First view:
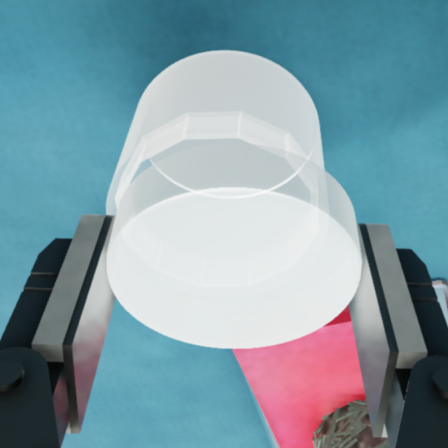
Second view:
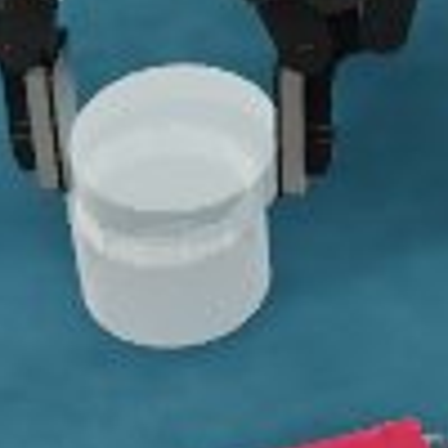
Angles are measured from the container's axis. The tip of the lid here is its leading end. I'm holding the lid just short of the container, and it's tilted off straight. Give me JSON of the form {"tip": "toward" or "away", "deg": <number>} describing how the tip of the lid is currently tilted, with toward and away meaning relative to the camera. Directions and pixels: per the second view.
{"tip": "away", "deg": 6}
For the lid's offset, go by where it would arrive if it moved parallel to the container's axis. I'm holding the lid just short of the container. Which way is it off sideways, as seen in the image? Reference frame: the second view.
Right.
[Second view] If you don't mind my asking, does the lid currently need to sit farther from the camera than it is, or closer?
farther
